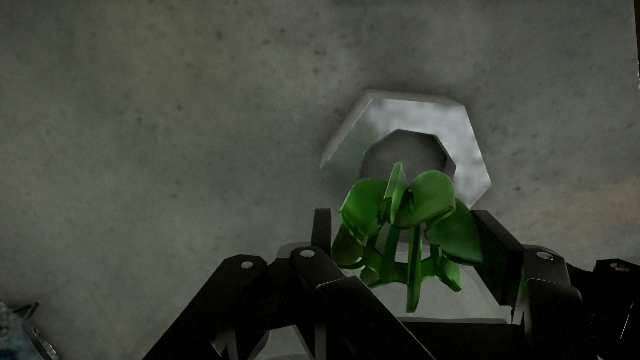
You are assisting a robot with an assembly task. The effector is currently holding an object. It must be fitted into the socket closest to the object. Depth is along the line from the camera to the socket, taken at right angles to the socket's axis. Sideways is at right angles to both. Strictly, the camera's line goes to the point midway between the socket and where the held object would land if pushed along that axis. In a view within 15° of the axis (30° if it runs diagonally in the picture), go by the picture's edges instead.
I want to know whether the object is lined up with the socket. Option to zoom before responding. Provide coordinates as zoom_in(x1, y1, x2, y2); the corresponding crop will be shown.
zoom_in(250, 60, 500, 310)
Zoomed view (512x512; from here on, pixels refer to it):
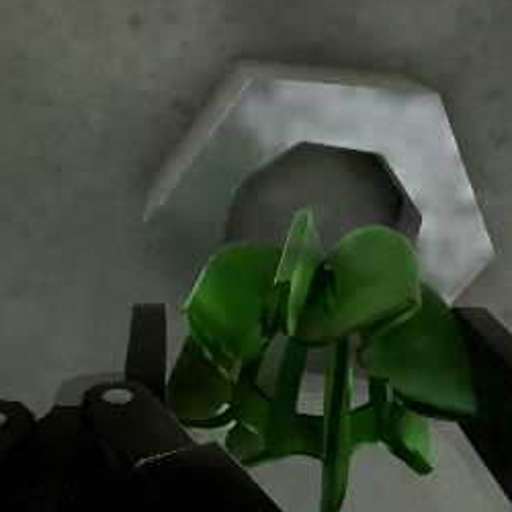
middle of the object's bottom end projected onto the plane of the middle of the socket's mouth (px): [318, 248]
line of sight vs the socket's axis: 22°
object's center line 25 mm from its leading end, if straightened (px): [348, 309]
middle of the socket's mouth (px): [318, 239]
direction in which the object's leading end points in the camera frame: [0.27, -0.53, 0.80]
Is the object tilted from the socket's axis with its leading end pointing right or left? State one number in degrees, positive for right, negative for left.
18
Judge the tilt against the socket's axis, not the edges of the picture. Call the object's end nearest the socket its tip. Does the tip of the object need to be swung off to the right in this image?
No.
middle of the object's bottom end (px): [327, 267]
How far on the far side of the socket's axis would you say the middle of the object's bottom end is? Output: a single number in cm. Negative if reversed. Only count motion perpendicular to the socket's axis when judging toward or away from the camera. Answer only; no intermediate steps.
0.2
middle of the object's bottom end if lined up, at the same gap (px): [327, 257]
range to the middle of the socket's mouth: 20.3 cm
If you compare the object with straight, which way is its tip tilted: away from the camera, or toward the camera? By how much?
Toward the camera, 5 degrees
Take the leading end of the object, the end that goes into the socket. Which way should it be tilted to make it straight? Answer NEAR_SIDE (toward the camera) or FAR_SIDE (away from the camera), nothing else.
FAR_SIDE
